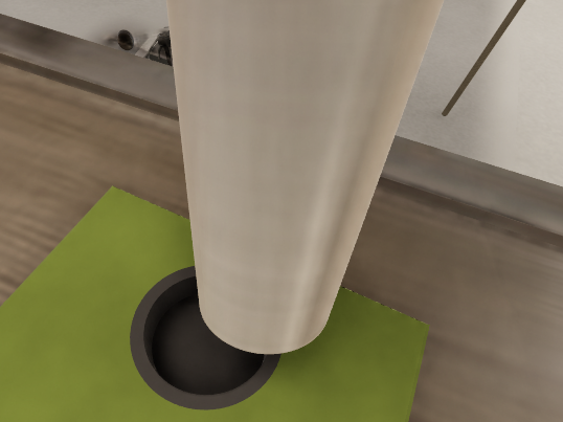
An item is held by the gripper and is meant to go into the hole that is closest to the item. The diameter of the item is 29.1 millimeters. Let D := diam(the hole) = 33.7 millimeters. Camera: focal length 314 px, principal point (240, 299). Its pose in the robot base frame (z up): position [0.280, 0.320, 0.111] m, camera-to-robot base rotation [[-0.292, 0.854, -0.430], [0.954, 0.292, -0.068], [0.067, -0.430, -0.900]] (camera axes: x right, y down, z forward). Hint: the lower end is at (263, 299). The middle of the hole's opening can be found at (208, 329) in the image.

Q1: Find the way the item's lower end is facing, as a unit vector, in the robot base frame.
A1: [0.27, 0.12, -0.96]
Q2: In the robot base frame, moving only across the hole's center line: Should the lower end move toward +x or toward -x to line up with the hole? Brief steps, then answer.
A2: Move to the right ≈ -12.6 mm, along [-0.19, 0.98, 0.00]
Move away from the viewer ≈ -3.1 mm, along [-0.98, -0.19, 0.00]
x: -12.6 × -0.19 + -3.1 × -0.98 = 5.4 mm
Answer: +x
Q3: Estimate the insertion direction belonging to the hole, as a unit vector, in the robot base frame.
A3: [0.00, 0.00, -1.00]
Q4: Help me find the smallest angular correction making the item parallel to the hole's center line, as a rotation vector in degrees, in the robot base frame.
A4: [-7, 16, 0]
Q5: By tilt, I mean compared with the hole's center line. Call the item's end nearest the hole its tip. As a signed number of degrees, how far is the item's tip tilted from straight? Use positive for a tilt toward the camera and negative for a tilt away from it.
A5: +17°
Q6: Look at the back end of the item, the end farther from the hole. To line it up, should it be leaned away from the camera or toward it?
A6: Toward it
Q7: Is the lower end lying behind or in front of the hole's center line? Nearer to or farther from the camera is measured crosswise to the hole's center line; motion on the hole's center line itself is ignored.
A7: behind
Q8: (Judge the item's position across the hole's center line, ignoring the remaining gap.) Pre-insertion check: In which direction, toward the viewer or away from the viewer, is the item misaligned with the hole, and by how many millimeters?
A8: Away from the viewer, 3.1 mm
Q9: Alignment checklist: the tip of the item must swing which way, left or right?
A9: left
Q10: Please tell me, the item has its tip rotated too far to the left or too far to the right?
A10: Too far to the right.
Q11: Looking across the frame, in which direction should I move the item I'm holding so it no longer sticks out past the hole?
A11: To the left.
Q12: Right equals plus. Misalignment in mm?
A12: 12.6 mm
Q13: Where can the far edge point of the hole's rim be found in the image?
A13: (217, 275)
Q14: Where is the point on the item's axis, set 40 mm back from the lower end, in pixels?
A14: (287, 96)
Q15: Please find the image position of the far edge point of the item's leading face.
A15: (266, 258)
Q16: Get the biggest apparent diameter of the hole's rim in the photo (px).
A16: 127 px
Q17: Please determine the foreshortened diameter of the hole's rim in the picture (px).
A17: 119 px
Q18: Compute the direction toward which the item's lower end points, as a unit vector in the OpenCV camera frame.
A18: [-0.02, 0.68, 0.74]
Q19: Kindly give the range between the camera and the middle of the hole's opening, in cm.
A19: 8.5 cm
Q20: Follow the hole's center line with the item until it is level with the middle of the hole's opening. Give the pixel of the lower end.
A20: (256, 324)
